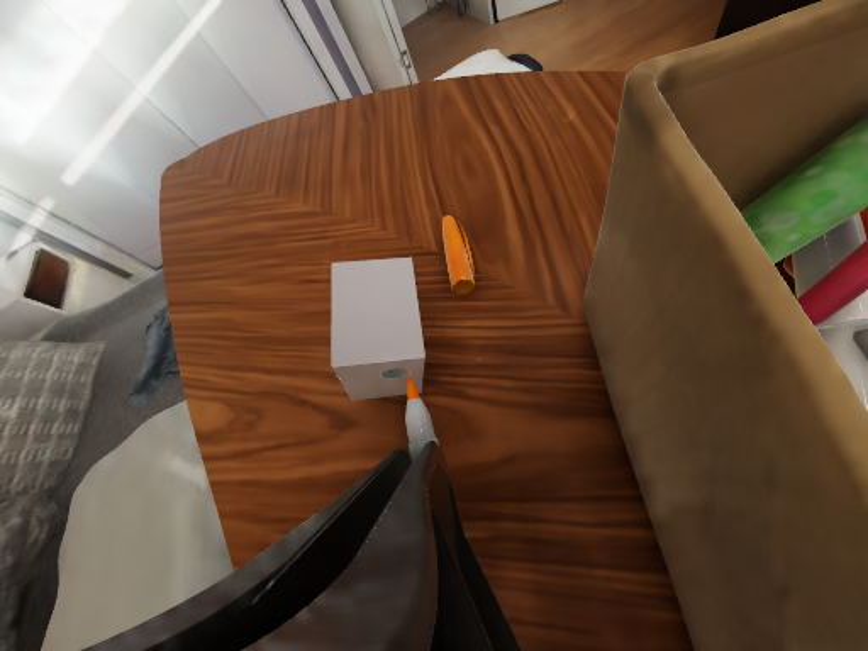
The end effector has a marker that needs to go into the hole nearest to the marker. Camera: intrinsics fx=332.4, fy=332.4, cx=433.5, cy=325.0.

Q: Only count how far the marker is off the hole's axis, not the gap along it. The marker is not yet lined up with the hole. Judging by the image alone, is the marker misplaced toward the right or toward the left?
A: Toward the right
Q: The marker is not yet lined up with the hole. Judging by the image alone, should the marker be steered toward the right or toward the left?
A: Toward the left
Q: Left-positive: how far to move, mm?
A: 5.5 mm
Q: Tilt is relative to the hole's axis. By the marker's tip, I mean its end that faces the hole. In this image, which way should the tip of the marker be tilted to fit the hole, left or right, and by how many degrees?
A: Right, 6 degrees
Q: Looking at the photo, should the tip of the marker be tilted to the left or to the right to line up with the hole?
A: To the right.
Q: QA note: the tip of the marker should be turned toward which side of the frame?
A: Right
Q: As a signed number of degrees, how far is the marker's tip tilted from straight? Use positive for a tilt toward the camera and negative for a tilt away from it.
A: +14°
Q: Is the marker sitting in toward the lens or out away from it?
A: in
